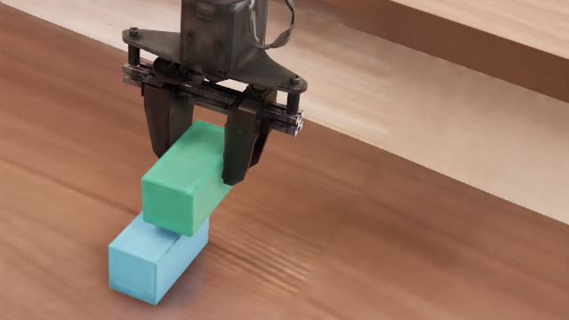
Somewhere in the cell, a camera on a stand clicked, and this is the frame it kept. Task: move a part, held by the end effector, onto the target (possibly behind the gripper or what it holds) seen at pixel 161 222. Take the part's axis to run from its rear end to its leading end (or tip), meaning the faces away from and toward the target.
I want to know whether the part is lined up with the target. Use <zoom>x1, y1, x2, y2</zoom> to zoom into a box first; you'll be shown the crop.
<zoom>80, 80, 320, 320</zoom>
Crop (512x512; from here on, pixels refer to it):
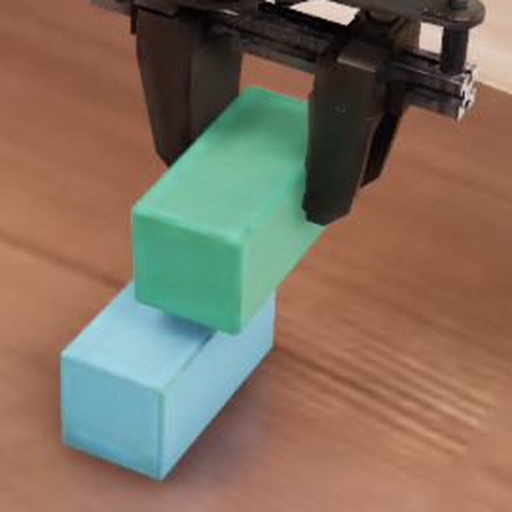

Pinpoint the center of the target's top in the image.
[172, 304]

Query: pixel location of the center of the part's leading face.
[243, 251]

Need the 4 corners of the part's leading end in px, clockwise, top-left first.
[248, 171], [347, 203], [237, 339], [131, 302]

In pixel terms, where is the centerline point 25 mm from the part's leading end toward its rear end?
[244, 171]

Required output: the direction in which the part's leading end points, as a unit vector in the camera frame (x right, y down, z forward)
[-0.06, 0.81, 0.59]

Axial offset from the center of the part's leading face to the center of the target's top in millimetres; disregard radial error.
8.6 mm

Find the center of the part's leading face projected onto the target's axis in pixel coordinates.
[173, 277]

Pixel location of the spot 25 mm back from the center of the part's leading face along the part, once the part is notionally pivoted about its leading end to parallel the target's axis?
[247, 169]

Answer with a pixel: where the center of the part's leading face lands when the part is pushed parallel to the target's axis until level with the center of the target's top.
[241, 278]

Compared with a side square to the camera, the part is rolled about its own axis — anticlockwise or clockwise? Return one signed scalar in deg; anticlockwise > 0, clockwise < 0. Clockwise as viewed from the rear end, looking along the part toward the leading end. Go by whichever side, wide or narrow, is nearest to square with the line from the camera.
-27

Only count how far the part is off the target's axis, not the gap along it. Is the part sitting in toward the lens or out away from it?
out

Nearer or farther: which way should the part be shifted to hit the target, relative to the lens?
Nearer

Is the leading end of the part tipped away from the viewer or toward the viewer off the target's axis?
Away

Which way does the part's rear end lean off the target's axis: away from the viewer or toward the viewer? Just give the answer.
Toward

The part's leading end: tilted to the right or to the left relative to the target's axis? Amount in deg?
Right, 2 deg

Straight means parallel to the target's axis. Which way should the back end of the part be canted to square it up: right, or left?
It should be canted right.

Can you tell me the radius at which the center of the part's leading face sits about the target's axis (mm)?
20.5 mm
